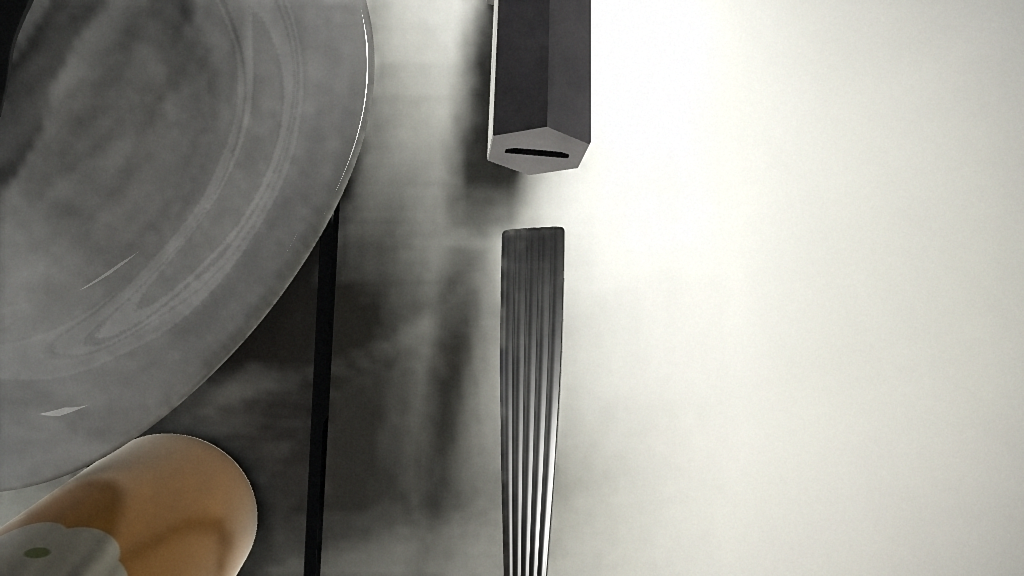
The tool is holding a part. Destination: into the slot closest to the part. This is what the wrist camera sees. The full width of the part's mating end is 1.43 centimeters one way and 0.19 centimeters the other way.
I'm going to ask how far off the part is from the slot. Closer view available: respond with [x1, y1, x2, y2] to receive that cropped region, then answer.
[300, 40, 780, 520]
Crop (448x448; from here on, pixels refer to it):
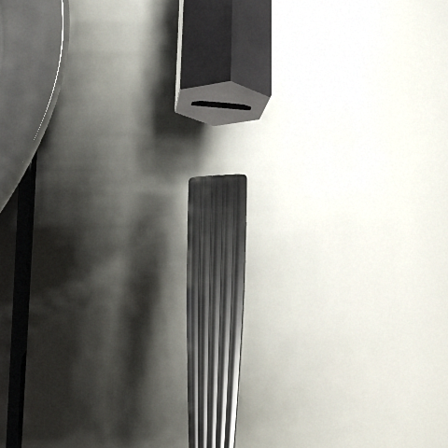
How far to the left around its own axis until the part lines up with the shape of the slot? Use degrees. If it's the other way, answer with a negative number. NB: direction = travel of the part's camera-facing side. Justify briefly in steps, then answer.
Across its leading end, its midline runs from [188, 177] to [247, 173]
Matched to the slot, that would run from [188, 173] to [246, 177]
So it's rolled about 19° to the left
Answer: -19
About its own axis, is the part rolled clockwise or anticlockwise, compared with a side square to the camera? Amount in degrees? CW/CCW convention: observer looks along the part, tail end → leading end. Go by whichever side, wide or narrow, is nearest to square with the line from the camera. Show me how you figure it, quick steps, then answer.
Across its leading end, its midline runs from [188, 177] to [247, 173]
Square to the camera, that would run from [188, 174] to [247, 175]
So it's rolled about 11° anticlockwise
Answer: Anticlockwise, 11 deg
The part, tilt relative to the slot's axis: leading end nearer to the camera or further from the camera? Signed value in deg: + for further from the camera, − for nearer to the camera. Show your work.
If it were straight, the part would be seen about 69° from end-on
It's seen about 67° from end-on
Its tail end leans 69 - 67 = 2° nearer to the camera, so its leading end points further from the camera
Answer: +2
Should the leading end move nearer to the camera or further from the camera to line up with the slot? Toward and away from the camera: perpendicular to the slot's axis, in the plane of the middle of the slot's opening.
Further
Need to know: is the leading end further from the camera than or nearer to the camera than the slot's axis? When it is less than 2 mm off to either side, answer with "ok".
Nearer
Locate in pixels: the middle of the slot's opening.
[221, 105]
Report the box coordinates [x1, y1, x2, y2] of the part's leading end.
[189, 172, 246, 178]
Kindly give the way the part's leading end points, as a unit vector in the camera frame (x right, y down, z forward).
[0.03, -0.95, 0.31]
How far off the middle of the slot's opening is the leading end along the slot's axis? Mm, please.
21.7 mm
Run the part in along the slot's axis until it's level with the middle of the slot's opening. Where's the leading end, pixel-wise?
[219, 93]
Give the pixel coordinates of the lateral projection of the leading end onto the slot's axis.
[219, 184]
